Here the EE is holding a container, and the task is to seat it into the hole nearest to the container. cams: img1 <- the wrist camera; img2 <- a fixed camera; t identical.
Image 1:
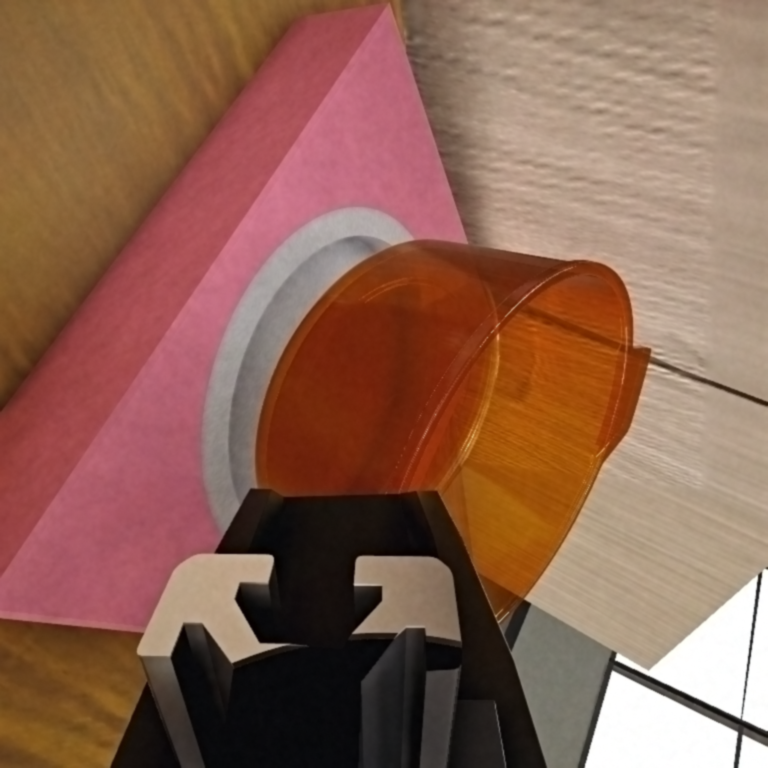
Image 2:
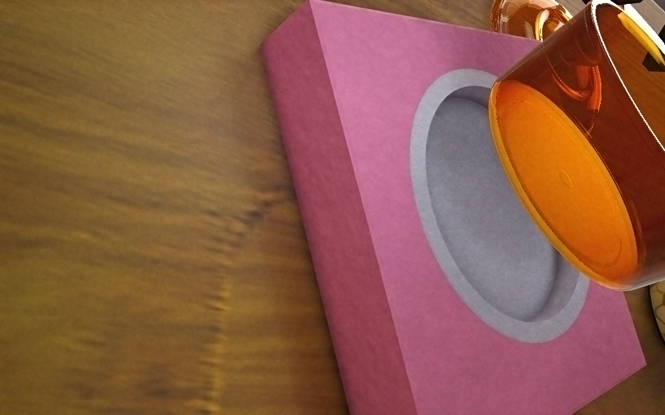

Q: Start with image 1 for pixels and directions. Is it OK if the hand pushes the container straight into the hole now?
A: Not yet. Tilt the container's back end 8.3° up in the image and 8.7° farther from the camera, pivoting on its leading end. Shift the container 6.6 mm farther from the camera. Then guide it straight in.
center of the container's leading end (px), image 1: (393, 406)
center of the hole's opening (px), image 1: (351, 396)
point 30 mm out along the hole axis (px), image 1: (450, 427)
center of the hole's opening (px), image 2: (511, 198)
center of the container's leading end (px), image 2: (564, 179)
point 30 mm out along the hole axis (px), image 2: (593, 171)
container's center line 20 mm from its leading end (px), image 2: (620, 148)
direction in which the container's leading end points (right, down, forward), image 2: [-0.62, 0.45, 0.64]
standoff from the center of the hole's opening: 16.8 mm
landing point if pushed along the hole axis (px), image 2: (521, 193)
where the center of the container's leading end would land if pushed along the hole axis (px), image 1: (339, 389)

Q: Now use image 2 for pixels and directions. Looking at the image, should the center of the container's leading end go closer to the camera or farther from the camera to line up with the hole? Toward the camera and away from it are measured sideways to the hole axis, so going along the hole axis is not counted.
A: closer

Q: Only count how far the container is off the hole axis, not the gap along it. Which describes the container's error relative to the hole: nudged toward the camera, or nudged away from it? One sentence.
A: It's nudged away from the camera.
